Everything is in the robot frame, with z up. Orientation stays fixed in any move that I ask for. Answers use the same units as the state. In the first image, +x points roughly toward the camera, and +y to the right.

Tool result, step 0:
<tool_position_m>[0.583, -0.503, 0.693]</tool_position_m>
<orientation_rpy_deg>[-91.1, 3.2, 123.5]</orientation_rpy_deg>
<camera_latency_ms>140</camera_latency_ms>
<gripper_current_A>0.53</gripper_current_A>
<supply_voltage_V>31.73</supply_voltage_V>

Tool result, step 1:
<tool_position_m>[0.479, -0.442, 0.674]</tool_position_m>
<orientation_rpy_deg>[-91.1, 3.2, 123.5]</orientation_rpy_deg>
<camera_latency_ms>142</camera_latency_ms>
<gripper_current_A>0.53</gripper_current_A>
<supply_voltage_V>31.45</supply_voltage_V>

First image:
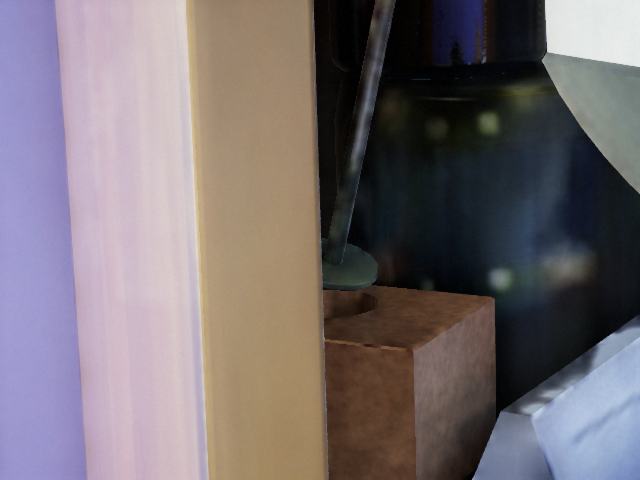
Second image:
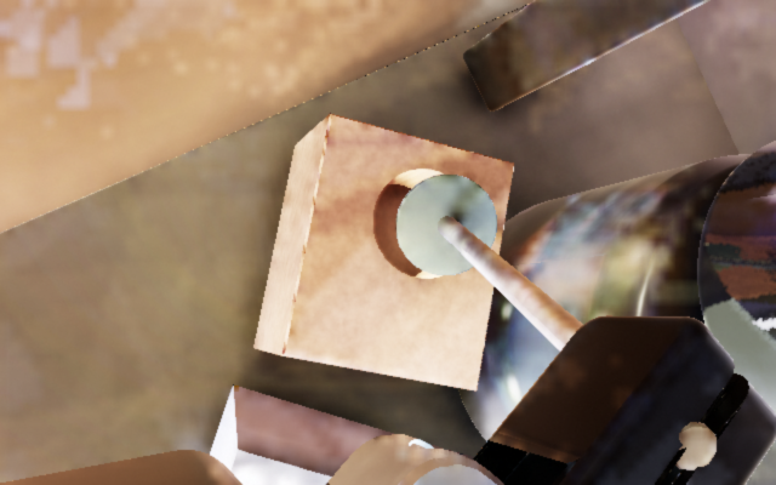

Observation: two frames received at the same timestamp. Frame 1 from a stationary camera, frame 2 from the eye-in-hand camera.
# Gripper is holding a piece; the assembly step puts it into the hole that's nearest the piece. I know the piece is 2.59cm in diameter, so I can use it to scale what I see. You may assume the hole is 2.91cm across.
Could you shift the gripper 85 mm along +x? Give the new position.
[0.564, -0.442, 0.674]

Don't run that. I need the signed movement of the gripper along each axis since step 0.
[-0.104, 0.061, -0.019]

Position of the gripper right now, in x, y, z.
[0.479, -0.442, 0.674]
